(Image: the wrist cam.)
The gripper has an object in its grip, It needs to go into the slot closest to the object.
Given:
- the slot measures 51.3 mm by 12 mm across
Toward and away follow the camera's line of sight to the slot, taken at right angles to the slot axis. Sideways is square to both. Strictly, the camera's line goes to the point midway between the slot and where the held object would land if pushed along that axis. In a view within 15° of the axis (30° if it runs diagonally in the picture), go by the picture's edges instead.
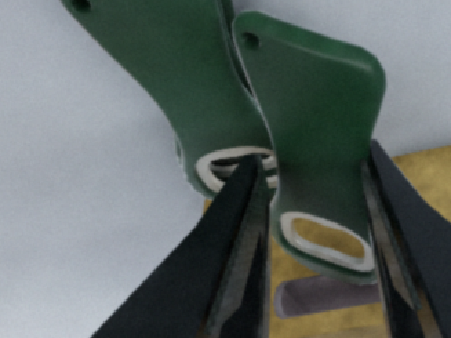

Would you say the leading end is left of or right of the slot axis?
left
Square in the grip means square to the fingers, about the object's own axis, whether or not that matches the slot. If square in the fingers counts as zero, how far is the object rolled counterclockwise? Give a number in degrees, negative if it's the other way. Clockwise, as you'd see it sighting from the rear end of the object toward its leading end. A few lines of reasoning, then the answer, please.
Across its leading end, its midline runs from (313, 266) to (351, 279)
Square in the fingers, that would run from (312, 275) to (352, 271)
So it's rolled about 25° clockwise
=> -25
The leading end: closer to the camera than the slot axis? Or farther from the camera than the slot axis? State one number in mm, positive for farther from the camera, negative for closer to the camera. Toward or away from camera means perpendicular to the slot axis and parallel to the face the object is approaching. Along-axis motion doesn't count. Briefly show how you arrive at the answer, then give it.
Leading end at (332, 273), slot at (346, 288)
Gap along the axis ≈ 8.1 mm
Pushed straight in, it lands at (337, 281)
Its miss has a component of 11.1 px farther from the camera
Scale that way ≈ 2.64 px/mm
Offset = 11.1 / 2.64 = 4.2 mm
=> 4.2
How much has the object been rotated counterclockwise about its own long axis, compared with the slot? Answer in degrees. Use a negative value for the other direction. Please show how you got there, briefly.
Across its leading end, its midline runs from (313, 266) to (351, 279)
Matched to the slot, that would run from (312, 275) to (352, 271)
So it's rolled about 25° clockwise
=> -25
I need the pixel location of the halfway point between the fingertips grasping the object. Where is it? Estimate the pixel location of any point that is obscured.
(316, 169)
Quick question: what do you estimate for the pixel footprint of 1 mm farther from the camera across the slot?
2.7
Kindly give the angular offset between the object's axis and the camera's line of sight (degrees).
27°
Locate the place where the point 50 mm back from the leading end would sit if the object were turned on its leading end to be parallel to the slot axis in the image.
(293, 205)
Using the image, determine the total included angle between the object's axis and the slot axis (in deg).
11°
